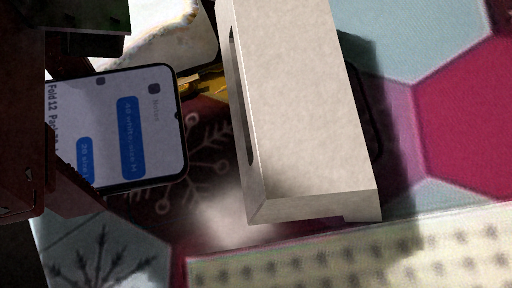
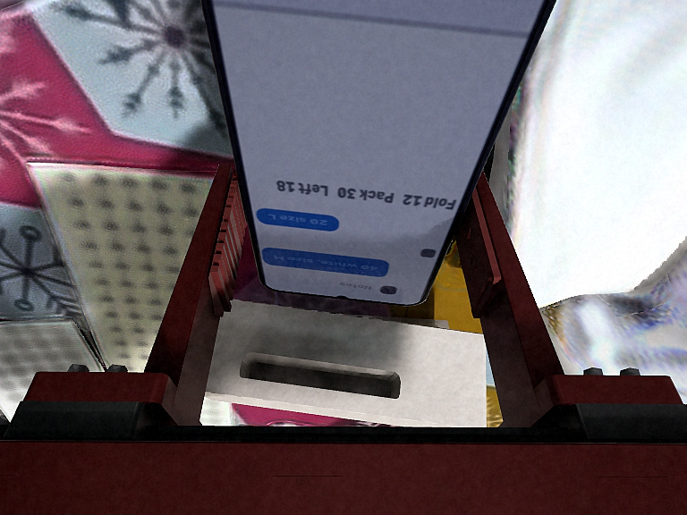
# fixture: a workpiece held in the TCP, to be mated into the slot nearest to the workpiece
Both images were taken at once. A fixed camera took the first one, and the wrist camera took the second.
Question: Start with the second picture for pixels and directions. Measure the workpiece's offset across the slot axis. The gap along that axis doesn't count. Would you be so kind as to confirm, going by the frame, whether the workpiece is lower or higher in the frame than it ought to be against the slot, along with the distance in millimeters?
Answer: Higher, 31.7 mm

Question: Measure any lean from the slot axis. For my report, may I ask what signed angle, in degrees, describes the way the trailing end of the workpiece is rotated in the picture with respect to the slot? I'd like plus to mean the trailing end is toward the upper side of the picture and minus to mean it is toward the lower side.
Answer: +11°

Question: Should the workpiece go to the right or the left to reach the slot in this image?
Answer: The left
